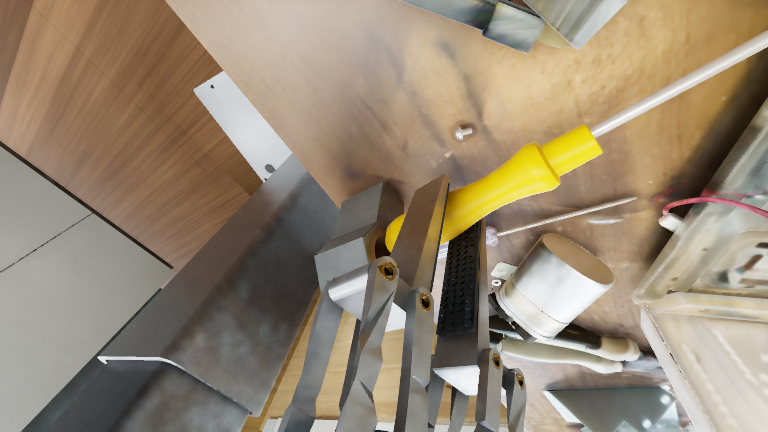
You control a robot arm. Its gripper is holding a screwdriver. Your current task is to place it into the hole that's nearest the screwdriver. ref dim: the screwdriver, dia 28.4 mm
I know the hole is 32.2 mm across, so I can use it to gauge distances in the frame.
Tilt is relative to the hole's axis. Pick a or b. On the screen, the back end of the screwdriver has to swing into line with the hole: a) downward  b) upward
a

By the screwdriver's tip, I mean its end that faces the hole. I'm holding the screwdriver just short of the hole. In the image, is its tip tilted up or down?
Down

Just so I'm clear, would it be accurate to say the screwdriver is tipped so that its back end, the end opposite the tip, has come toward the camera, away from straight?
Yes

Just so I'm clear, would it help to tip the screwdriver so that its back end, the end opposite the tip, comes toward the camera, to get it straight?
No

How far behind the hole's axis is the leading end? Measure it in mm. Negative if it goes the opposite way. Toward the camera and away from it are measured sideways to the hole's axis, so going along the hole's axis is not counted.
6.2

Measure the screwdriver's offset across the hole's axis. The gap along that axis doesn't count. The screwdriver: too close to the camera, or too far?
Too far

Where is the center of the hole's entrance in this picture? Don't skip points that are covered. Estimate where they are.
(390, 257)

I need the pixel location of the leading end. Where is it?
(392, 244)

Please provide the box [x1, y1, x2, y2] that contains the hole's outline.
[374, 234, 403, 282]

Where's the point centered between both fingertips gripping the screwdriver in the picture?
(450, 208)

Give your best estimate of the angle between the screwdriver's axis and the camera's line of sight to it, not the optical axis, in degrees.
53°

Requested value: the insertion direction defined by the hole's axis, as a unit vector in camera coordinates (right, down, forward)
[-0.80, 0.33, 0.50]

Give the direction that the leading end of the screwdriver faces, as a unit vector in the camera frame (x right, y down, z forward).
[-0.69, 0.44, 0.58]

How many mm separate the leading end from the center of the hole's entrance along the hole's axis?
1.3 mm

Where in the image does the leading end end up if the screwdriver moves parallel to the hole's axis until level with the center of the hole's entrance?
(391, 245)
